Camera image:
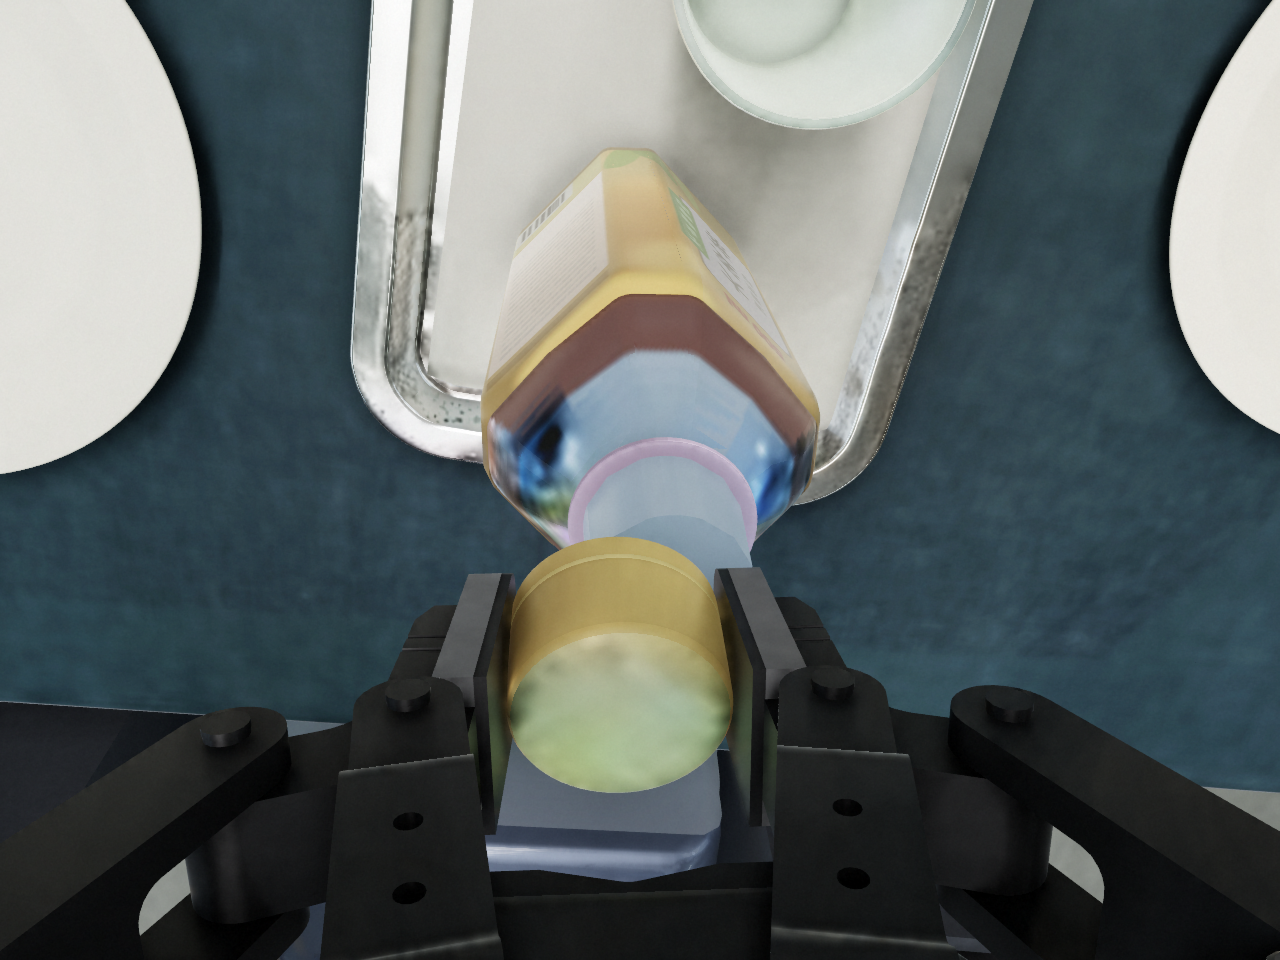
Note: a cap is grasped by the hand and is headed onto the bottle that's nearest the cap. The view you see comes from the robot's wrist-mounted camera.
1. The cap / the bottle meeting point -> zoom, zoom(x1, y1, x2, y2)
zoom(410, 340, 860, 790)
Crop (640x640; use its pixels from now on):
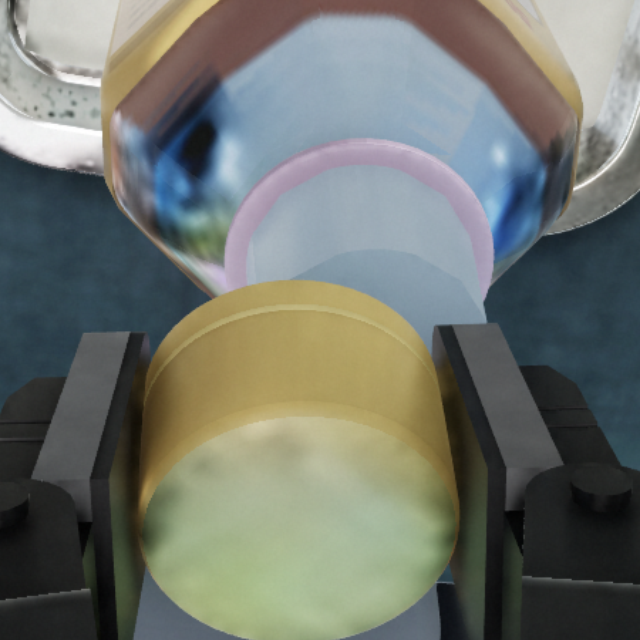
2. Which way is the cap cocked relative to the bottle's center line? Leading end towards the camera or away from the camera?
towards
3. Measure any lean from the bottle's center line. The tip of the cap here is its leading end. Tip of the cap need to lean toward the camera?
No
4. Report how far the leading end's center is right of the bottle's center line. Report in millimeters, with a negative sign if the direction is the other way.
-9.3
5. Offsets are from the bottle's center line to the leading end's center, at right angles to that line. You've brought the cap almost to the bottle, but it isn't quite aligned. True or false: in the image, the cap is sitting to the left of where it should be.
True
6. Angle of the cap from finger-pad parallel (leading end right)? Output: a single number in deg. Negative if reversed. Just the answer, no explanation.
-1
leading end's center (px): [291, 398]
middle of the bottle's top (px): [371, 352]
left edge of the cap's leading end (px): [144, 409]
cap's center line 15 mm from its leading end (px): [295, 495]
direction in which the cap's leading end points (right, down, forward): [-0.05, -0.53, 0.85]
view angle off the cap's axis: 40°
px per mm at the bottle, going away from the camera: 7.4
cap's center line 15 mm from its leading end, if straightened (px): [293, 485]
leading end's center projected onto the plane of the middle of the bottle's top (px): [290, 359]
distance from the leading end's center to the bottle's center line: 9.3 mm
